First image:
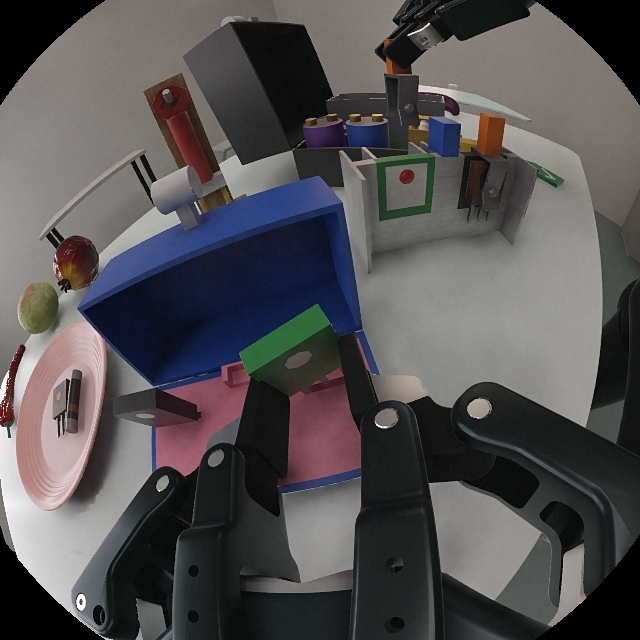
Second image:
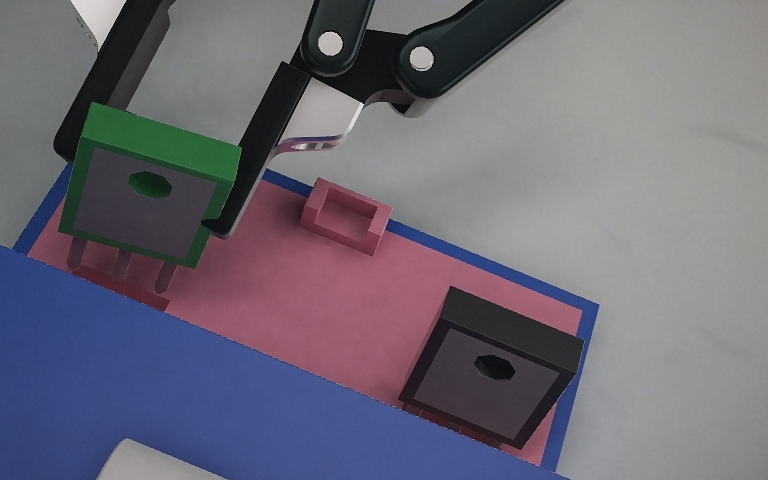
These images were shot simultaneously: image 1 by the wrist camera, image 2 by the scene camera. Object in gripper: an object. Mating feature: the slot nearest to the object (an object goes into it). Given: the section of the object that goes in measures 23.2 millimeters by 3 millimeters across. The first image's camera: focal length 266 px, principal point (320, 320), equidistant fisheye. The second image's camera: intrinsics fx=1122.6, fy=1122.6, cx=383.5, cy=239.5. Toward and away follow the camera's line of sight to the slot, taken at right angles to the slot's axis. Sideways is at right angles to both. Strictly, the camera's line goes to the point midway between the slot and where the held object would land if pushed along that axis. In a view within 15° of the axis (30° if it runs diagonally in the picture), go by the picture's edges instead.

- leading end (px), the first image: (327, 382)
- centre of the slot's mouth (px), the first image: (327, 384)
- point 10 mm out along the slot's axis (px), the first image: (324, 376)
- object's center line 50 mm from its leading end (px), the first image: (287, 343)
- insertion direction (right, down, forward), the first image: [0.17, 0.56, 0.81]
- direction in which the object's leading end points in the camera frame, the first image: [0.28, 0.45, 0.85]
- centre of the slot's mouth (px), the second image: (116, 287)
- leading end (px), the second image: (115, 280)
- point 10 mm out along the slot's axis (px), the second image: (117, 265)
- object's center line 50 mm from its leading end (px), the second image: (159, 153)
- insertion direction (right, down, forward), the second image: [-0.21, 0.52, 0.83]
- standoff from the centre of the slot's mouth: 2.8 mm
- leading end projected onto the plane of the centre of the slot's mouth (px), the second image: (115, 286)
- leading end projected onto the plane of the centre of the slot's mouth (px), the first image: (328, 384)
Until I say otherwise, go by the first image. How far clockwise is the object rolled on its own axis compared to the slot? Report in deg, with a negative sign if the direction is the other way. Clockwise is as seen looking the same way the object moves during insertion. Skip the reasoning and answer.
-13
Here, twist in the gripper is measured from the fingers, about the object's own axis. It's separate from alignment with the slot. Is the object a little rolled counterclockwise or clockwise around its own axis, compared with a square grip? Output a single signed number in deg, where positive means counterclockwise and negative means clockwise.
14
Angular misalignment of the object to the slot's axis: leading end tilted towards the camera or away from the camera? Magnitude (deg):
away, 4 deg
